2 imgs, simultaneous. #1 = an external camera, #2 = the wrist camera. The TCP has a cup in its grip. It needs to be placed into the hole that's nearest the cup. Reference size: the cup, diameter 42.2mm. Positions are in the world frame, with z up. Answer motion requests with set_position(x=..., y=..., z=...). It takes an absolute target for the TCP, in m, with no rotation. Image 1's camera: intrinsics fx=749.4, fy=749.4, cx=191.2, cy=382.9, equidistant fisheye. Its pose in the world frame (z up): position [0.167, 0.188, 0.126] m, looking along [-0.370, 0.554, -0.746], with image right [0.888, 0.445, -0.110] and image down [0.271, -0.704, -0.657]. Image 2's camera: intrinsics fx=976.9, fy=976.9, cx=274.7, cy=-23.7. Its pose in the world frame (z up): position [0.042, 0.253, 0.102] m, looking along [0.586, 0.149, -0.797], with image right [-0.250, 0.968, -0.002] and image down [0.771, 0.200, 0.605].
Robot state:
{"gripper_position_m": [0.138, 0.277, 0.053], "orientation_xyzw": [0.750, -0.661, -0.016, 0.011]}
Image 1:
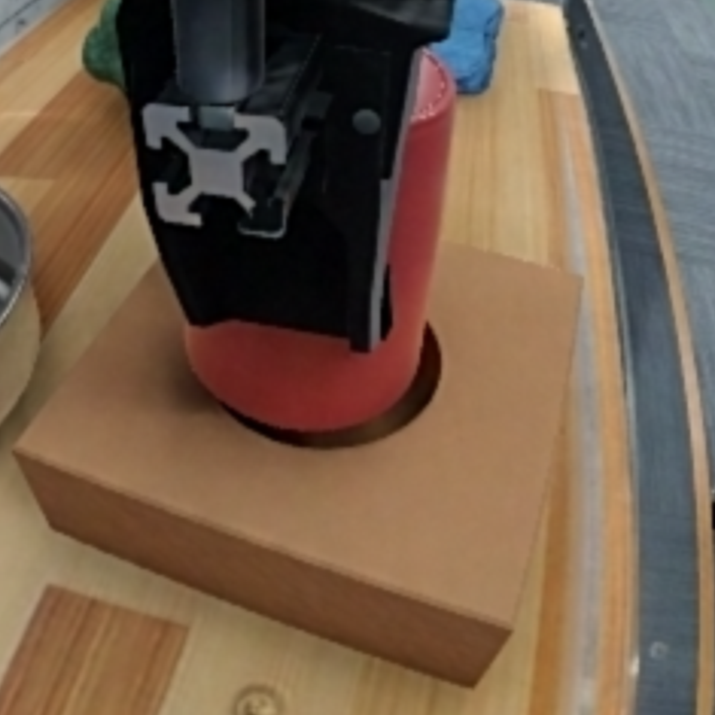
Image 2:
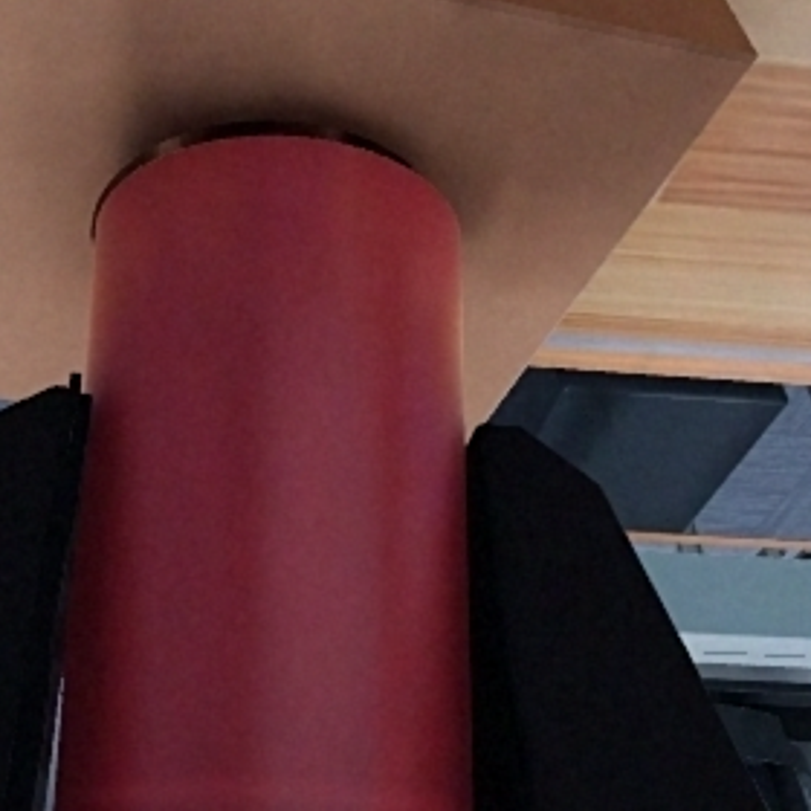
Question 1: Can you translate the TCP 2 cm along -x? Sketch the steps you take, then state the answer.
Now at [0.138, 0.277, 0.053]
Move by [-0.020, 0.000, 0.000]
x: 0.138 - 0.020 = 0.118
y: 0.277 + 0.000 = 0.277
z: 0.053 + 0.000 = 0.053
Answer: set_position(x=0.118, y=0.277, z=0.053)

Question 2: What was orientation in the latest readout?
[0.750, -0.661, -0.016, 0.011]
